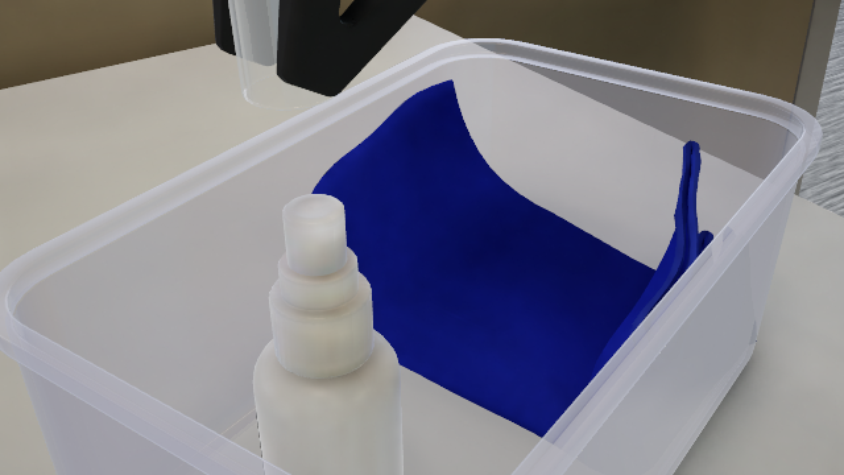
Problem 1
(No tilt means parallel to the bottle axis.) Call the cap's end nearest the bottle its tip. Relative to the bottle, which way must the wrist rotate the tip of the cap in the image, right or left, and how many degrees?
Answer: Left, 2 degrees
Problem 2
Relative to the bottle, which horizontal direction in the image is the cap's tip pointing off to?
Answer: Right
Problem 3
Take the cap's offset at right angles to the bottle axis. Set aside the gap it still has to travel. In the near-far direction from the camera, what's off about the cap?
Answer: It's too far from the camera.
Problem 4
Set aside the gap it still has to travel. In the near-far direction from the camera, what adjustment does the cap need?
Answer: Move it nearer the camera.
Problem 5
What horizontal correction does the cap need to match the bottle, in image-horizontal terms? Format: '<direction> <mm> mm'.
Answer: right 2.1 mm
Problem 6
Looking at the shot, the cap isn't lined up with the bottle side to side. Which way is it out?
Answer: Left
